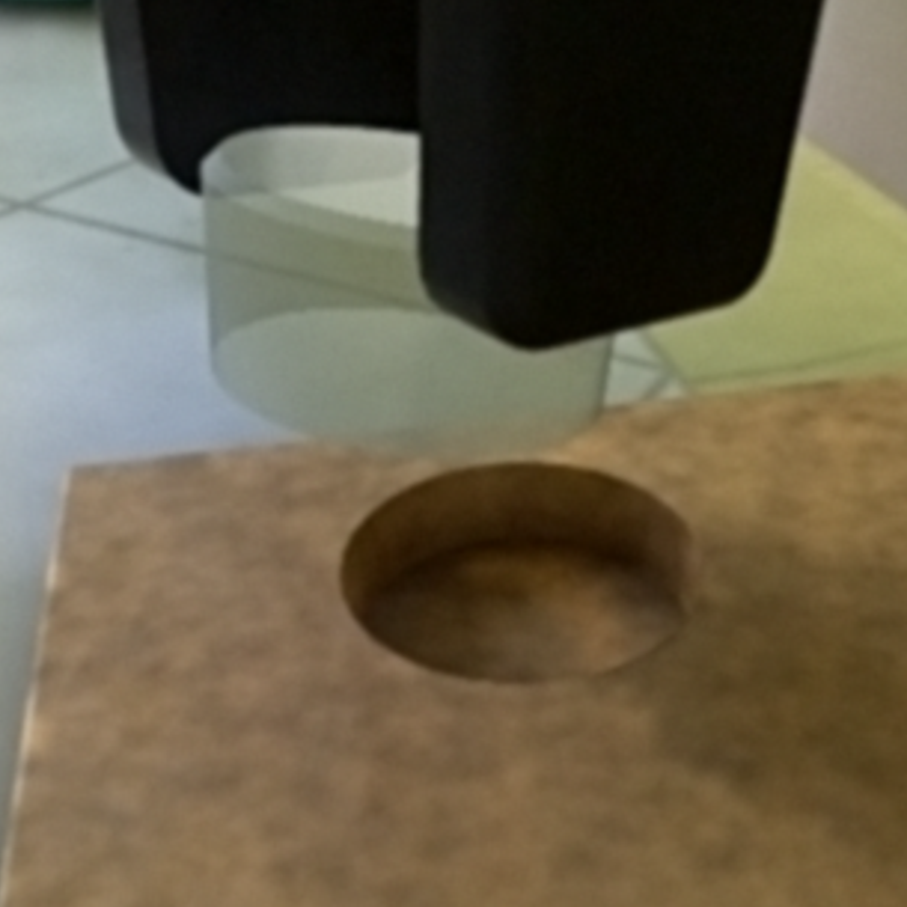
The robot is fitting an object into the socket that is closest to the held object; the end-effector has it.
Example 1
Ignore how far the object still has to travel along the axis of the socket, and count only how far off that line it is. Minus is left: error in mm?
-7 mm

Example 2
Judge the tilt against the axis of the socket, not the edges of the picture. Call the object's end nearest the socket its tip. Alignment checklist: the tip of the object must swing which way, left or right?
right

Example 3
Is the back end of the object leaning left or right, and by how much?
Right, 9°

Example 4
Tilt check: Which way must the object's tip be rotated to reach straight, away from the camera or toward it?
The tip must be rotated 7° away from the camera.

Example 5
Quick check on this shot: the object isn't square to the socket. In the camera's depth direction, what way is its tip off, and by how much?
Toward the camera, 7°

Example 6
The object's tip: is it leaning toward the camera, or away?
toward

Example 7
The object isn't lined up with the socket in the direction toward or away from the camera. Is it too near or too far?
Too far

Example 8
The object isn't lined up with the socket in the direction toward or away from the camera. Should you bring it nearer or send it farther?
Nearer
